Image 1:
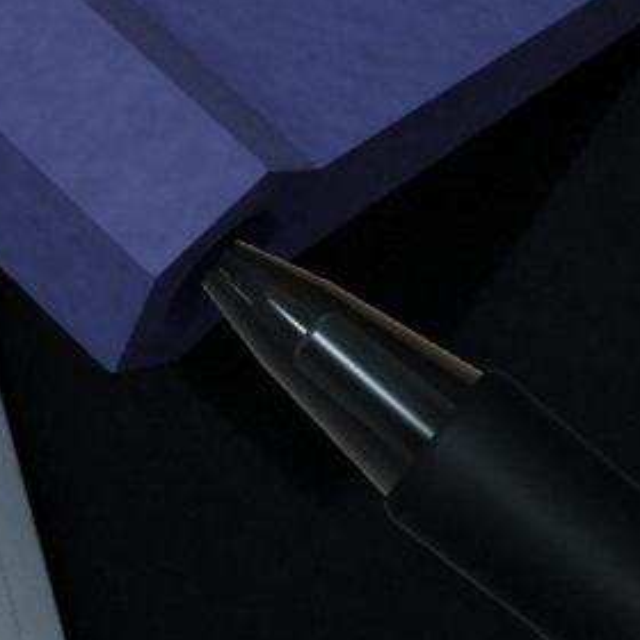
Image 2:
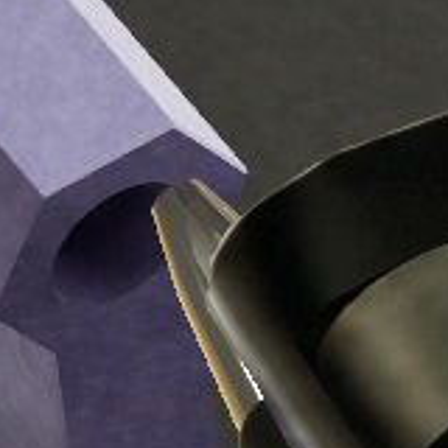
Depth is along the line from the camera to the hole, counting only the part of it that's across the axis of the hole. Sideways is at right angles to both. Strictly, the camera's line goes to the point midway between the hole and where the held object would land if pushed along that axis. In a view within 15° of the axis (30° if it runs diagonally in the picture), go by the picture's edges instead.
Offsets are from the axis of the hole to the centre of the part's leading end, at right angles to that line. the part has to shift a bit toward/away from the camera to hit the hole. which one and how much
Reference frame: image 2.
away, 1.5 mm

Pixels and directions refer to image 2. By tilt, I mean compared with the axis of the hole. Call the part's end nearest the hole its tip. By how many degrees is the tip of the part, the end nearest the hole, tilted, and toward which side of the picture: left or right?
6° to the right

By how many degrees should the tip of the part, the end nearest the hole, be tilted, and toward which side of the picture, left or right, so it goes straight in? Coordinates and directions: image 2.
6° to the left

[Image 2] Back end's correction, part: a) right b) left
a

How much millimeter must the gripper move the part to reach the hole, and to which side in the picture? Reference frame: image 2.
4.6 mm to the left

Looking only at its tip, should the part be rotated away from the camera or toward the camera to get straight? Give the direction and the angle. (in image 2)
Away from the camera, 8°

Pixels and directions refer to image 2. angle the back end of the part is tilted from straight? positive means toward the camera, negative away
-8°

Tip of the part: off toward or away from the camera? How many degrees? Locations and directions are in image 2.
Toward, 8°
